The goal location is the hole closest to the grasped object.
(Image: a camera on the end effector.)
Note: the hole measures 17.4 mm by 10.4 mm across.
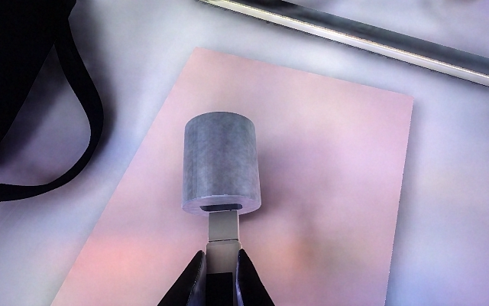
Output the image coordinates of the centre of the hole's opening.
(221, 207)

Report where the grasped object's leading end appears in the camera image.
(223, 212)

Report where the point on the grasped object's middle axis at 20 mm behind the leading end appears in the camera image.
(224, 262)

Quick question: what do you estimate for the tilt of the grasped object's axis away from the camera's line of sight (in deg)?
68.4°

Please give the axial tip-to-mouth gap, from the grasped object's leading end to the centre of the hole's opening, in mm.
2.3 mm

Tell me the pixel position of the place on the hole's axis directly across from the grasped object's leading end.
(222, 213)

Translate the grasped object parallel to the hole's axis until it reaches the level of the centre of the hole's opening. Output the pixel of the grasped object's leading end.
(223, 207)

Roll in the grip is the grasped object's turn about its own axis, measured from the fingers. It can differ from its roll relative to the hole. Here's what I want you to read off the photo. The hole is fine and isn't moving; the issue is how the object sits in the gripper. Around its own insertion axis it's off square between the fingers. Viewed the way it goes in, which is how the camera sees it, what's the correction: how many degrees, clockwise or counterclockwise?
6.2 degrees clockwise

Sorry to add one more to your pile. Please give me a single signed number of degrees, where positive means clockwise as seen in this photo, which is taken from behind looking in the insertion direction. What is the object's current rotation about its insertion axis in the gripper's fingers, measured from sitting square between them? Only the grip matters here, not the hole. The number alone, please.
-6.2

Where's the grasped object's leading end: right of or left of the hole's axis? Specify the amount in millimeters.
right, 0.8 mm

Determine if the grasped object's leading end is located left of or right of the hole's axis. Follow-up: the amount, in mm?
right, 0.8 mm

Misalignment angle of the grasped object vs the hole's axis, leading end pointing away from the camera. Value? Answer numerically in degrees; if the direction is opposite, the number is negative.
8.4

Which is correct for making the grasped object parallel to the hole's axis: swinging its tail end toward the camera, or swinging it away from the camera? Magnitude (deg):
away, 8.4°

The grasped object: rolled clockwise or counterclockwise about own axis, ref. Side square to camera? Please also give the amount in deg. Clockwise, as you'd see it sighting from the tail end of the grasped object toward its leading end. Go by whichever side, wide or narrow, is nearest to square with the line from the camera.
counterclockwise, 12.0°

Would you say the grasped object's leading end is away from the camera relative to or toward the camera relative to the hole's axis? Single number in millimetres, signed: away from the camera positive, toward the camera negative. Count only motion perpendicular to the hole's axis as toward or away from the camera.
-0.4

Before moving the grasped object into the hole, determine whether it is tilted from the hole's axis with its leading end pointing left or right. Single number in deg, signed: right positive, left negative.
1.2

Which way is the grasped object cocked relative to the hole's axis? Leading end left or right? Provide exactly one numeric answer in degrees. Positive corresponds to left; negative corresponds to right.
-1.2
